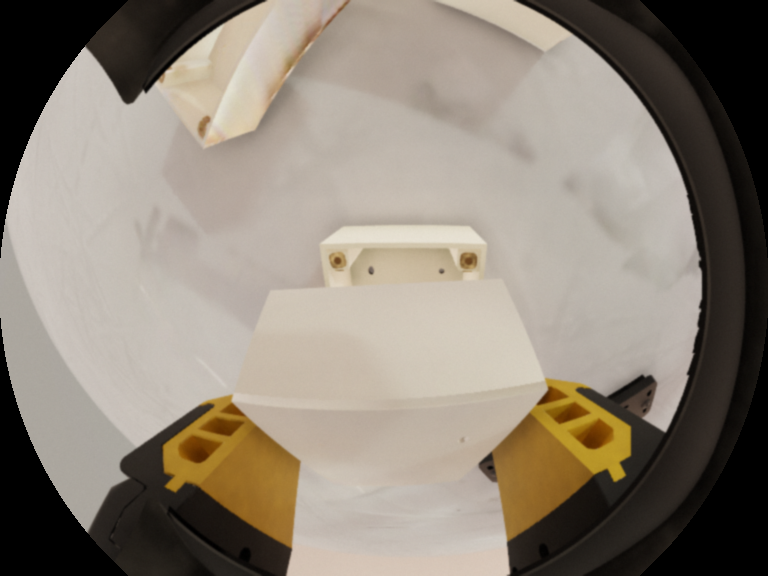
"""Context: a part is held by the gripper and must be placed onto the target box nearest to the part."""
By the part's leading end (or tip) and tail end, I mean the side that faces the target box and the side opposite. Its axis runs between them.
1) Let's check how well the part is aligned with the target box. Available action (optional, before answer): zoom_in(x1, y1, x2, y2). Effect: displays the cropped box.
zoom_in(190, 170, 570, 550)
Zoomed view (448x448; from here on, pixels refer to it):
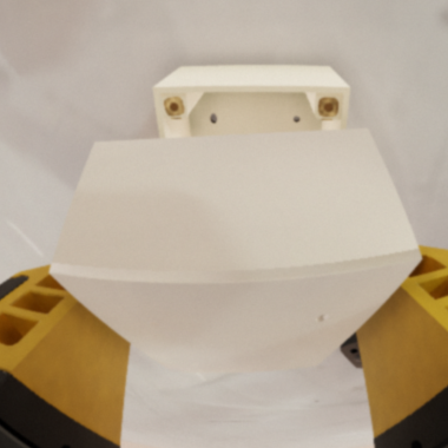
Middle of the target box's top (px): (251, 215)
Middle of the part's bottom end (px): (238, 254)
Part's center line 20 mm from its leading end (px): (239, 305)
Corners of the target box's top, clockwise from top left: (151, 86), (351, 86), (315, 294), (188, 288)
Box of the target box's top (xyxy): [151, 86, 351, 294]
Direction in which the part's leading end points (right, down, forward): [-0.01, -0.64, 0.77]
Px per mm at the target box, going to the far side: 1.8
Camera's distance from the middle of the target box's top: 13.1 cm
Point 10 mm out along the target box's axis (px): (249, 232)
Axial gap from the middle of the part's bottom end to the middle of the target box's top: 21.9 mm
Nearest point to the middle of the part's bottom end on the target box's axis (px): (247, 254)
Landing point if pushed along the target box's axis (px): (243, 215)
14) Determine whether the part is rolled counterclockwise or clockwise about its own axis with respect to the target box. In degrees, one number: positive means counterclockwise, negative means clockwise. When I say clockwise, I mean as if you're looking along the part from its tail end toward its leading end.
0
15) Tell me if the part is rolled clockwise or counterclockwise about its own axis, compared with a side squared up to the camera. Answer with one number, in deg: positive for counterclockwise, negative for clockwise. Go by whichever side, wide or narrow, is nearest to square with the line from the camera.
1
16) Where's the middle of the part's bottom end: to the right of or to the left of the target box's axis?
Left
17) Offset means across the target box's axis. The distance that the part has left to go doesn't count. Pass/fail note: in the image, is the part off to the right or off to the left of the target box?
Off to the left
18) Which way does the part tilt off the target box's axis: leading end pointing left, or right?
Left
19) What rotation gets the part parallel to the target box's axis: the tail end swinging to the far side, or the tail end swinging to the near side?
Near side
